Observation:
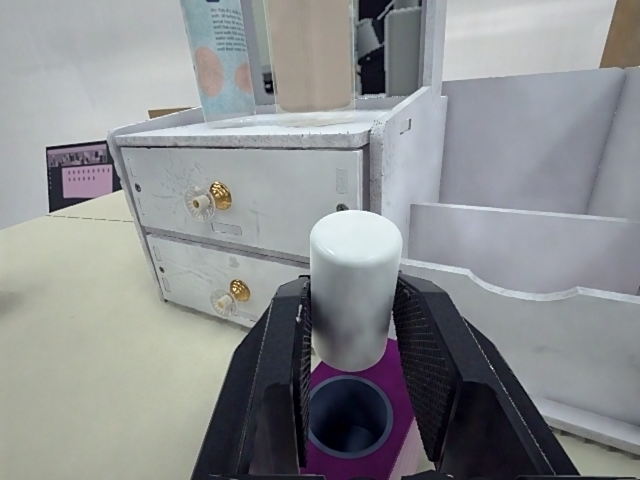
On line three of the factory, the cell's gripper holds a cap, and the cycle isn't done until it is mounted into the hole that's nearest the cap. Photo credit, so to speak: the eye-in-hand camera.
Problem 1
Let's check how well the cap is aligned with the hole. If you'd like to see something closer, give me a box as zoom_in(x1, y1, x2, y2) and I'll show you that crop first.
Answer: zoom_in(220, 140, 560, 480)
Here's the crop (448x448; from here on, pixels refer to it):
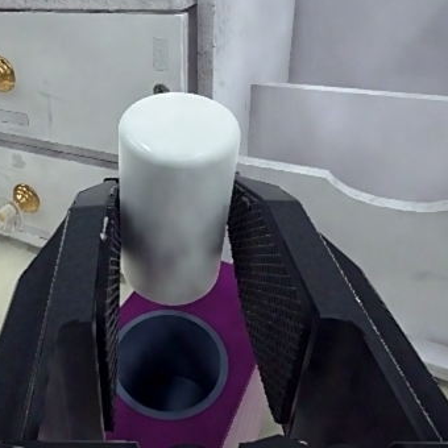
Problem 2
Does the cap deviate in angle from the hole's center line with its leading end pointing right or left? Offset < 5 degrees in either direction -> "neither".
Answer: neither
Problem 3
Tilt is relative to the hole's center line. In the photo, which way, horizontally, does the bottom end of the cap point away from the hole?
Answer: Left
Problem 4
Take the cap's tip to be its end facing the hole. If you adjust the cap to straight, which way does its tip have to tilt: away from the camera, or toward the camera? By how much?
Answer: Toward the camera, 11.1 degrees
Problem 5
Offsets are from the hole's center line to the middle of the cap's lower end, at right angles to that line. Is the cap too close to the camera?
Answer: No.
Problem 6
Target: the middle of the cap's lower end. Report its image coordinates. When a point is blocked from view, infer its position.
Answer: (169, 261)
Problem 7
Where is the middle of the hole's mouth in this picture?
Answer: (167, 357)
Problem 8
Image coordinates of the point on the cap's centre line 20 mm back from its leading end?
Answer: (173, 204)
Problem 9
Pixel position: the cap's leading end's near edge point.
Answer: (171, 306)
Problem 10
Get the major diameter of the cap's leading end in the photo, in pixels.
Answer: 98
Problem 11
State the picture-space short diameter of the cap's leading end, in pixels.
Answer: 81
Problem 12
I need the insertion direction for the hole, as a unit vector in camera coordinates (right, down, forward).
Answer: [0.07, 0.91, 0.42]
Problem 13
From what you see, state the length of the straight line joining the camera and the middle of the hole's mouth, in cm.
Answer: 11.5 cm
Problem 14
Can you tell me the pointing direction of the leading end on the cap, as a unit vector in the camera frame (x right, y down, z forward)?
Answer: [0.01, 0.81, 0.59]
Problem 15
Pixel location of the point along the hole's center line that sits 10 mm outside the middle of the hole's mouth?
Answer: (165, 328)
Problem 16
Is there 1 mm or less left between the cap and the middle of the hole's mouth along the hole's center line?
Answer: No
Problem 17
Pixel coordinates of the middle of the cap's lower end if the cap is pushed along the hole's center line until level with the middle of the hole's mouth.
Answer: (172, 317)
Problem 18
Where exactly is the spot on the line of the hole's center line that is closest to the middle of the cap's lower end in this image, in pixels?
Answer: (164, 299)
